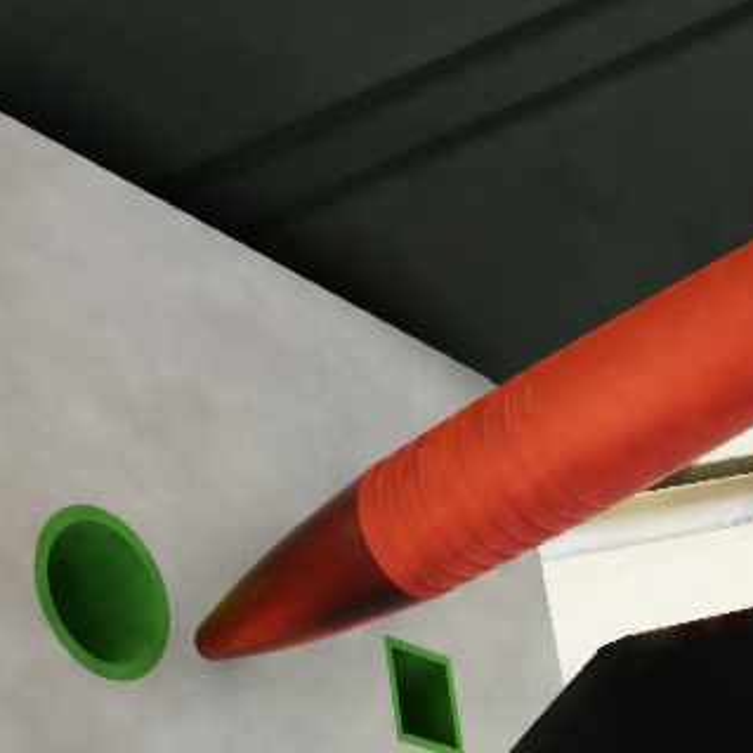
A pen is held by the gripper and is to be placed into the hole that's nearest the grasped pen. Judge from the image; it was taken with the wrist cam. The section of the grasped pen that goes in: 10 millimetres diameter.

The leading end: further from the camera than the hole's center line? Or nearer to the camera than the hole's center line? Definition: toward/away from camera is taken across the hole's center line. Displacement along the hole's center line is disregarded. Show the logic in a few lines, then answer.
Leading end at (206, 644), hole at (104, 591)
Gap along the axis ≈ 2.9 mm
Pushed straight in, it lands at (173, 662)
Its miss has a component of 31.8 px further from the camera
Scale that way ≈ 9.07 px/mm
Offset = 31.8 / 9.07 = 3.5 mm
Final answer: further

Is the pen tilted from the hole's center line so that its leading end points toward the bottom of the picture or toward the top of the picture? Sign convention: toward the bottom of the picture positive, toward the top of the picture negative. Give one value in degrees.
1

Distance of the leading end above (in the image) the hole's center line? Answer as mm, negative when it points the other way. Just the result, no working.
-6.8

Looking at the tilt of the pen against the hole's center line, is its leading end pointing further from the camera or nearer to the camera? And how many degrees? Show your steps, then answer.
Leading end at (206, 644)
30 mm back along its center line: (548, 450)
If it were straight, that would be at (562, 452)
The difference has a component of 11.2 px nearer to the camera
At about 6.2 px/mm, that's 11.2 / 6.2 = 1.8 mm
Its rear end leans asin(1.8 / 30) = 3° that way, so its leading end points further from the camera
Final answer: 3° further
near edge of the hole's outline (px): (57, 614)
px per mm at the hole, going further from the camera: 9.2
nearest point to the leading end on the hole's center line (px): (138, 573)
